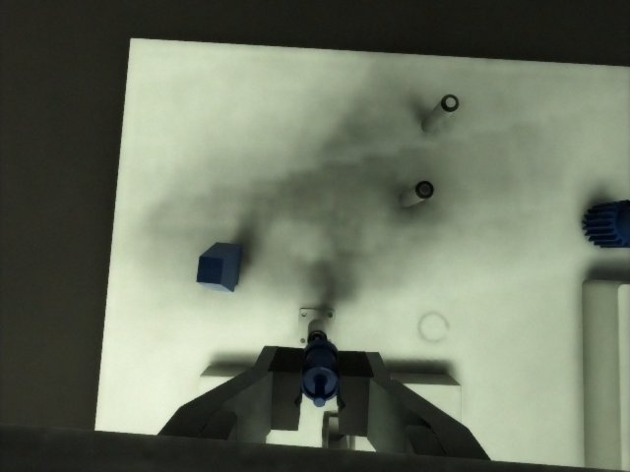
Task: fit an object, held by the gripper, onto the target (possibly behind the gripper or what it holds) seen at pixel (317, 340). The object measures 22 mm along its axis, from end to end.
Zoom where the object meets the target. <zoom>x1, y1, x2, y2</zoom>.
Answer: <zoom>270, 320, 370, 420</zoom>
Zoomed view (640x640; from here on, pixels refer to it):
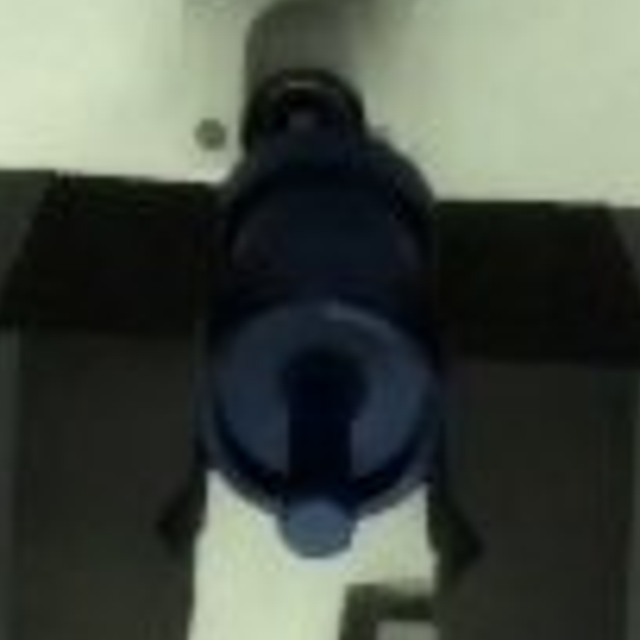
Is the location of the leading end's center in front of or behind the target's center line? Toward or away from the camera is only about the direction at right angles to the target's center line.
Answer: behind
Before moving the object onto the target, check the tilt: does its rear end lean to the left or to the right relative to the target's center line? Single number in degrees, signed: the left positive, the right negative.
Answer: 4.2
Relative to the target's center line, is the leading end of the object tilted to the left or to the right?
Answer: right
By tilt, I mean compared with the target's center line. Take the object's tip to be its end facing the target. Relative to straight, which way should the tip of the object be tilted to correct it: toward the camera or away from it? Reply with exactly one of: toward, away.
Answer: away
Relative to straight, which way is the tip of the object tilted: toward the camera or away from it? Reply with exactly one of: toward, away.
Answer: toward
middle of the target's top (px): (303, 135)
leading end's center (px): (326, 231)
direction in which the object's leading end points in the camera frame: [0.05, -0.11, 0.99]
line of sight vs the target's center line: 21.9°
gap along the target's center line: 2.1 mm
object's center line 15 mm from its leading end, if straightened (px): (338, 367)
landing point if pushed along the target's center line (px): (324, 215)
